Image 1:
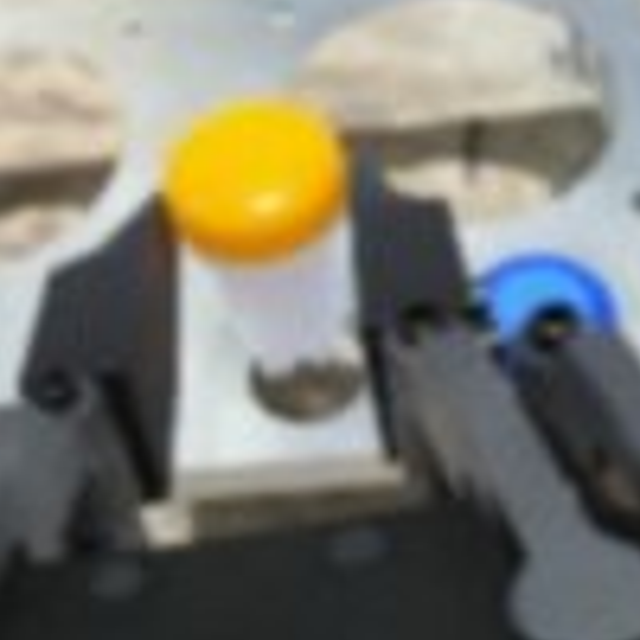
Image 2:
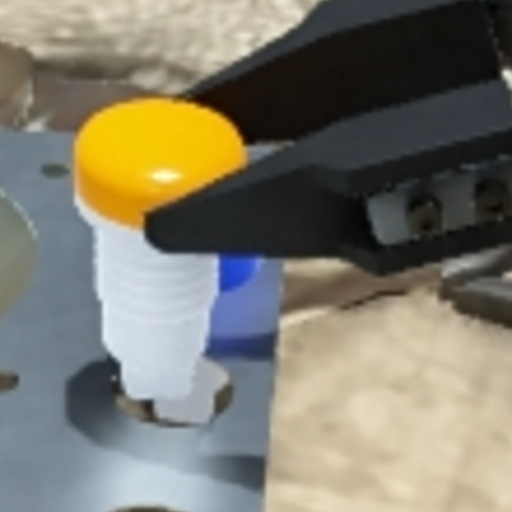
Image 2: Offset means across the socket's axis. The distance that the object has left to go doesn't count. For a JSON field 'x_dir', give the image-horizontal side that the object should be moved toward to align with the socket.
right

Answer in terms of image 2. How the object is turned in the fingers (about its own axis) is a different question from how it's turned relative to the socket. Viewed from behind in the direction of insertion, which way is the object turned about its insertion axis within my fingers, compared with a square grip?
Anticlockwise

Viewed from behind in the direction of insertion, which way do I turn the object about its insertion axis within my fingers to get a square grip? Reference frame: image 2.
Clockwise
